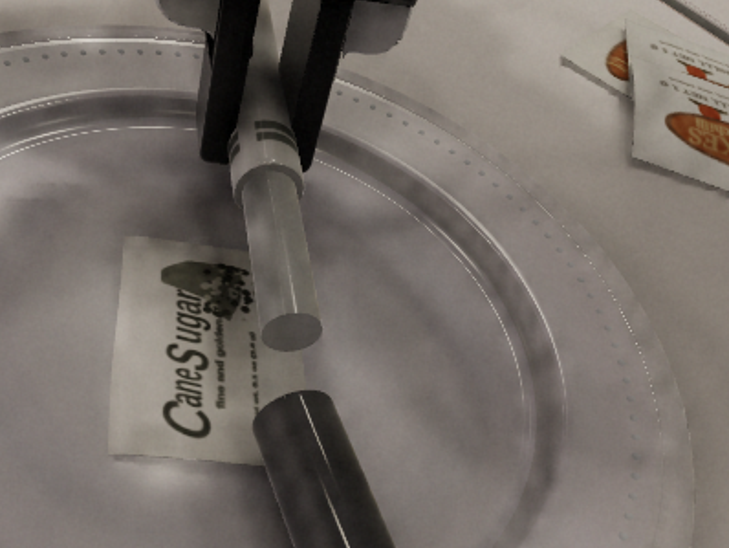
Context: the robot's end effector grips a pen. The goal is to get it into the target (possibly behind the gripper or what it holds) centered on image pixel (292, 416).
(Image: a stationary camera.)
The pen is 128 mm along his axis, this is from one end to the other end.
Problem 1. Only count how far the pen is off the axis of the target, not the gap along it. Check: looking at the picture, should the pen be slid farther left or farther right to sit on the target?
Farther left
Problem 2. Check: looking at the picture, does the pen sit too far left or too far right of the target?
Too far right
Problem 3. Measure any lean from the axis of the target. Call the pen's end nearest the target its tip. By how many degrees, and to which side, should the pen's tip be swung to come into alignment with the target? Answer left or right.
11 degrees, right
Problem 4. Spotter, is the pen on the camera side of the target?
Yes
